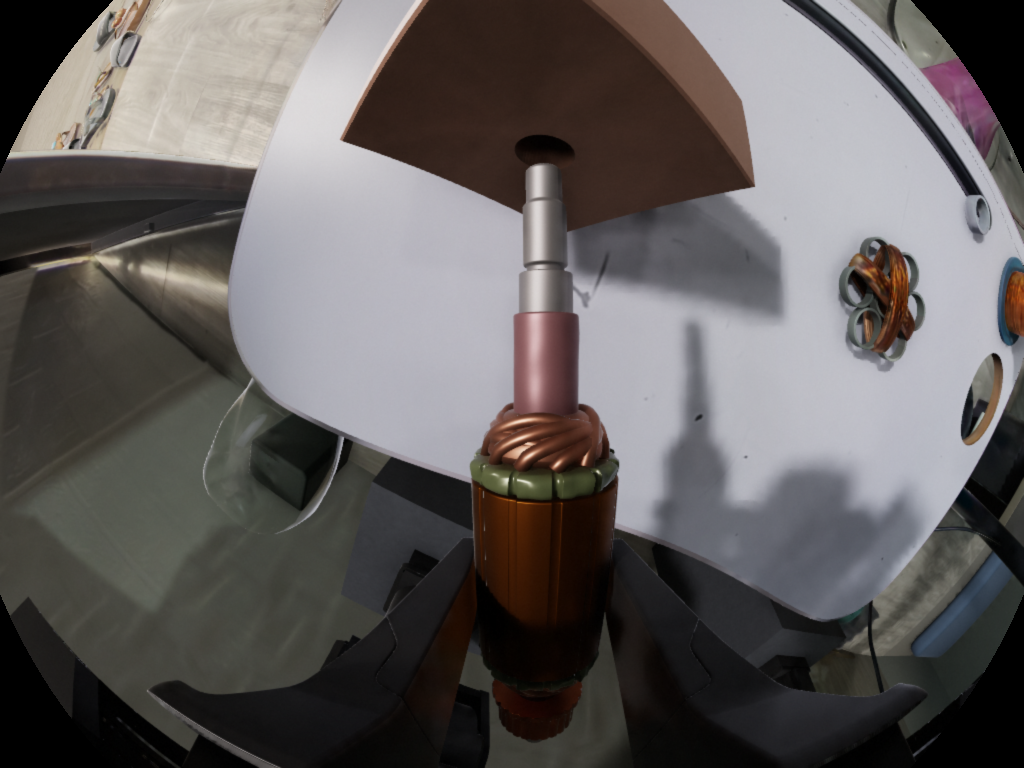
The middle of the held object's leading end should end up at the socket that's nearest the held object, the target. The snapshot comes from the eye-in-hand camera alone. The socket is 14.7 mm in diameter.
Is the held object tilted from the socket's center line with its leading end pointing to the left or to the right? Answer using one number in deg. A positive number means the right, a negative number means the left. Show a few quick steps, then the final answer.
Leading end at (543, 169)
50 mm back along its center line: (545, 395)
If it were straight, that would be at (507, 394)
The difference has a component of 39.7 px to the right
At about 4.97 px/mm, that's 39.7 / 4.97 = 8.0 mm
Its tail end leans asin(8.0 / 50) = 9° that way, so its leading end points to the left
=> -9
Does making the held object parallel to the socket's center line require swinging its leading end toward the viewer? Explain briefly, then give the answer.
If it were straight, the held object would be seen about 56° from end-on
It's seen about 63° from end-on
Its tail end leans 63 - 56 = 7° away from the viewer, so its leading end points toward the viewer
=> No
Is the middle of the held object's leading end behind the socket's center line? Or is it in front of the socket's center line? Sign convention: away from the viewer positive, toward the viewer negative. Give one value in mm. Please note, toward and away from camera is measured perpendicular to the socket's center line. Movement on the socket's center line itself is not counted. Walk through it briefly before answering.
Leading end at (543, 169), socket at (544, 153)
Gap along the axis ≈ 8.1 mm
Pushed straight in, it lands at (547, 142)
Its miss has a component of 11.4 px toward the viewer
Scale that way ≈ 2.42 px/mm
Offset = 11.4 / 2.42 = 4.7 mm
=> -4.7
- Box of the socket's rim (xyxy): [514, 134, 575, 169]
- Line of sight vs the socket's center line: 54 degrees
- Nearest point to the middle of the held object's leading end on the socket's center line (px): (540, 179)
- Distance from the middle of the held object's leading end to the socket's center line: 4.7 mm
